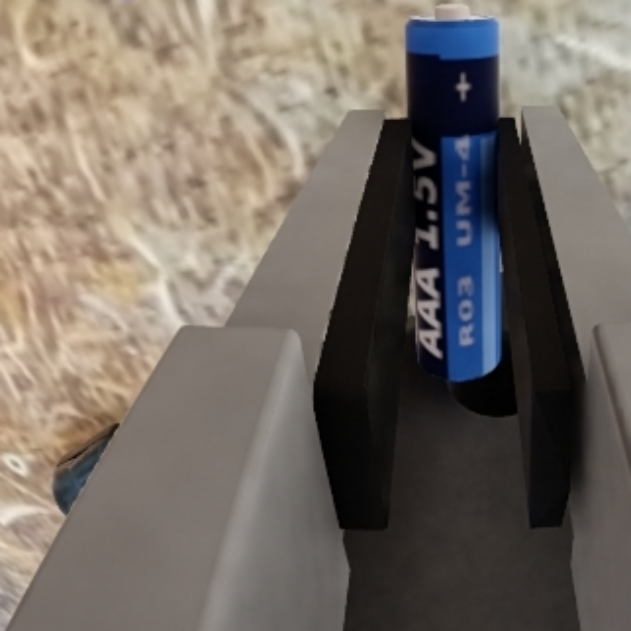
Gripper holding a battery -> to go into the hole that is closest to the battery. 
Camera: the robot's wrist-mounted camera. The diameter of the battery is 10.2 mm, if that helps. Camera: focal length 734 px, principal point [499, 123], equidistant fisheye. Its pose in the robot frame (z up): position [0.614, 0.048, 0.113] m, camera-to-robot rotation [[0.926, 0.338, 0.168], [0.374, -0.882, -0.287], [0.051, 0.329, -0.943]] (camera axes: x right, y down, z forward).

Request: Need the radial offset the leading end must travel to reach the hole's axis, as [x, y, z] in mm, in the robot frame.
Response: [4.4, 1.7, -0.1]
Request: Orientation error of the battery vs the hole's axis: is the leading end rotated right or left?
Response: Right
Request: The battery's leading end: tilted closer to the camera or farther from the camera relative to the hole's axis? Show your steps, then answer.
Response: If it were straight, the battery would be seen about 32° from end-on
It's seen about 58° from end-on
Its tail end leans 58 - 32 = 26° farther from the camera, so its leading end points closer to the camera
=> Closer
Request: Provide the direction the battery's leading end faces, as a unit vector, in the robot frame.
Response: [0.37, -0.92, 0.10]
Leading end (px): [459, 362]
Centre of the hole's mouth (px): [497, 371]
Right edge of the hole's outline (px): [549, 372]
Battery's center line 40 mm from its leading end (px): [452, 33]
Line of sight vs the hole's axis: 31 deg
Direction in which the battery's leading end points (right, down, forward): [0.00, 0.97, 0.23]
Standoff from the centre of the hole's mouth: 2.3 mm
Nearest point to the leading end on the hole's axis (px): [497, 362]
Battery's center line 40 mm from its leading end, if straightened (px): [457, 104]
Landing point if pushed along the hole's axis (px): [459, 372]
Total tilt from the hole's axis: 26 deg
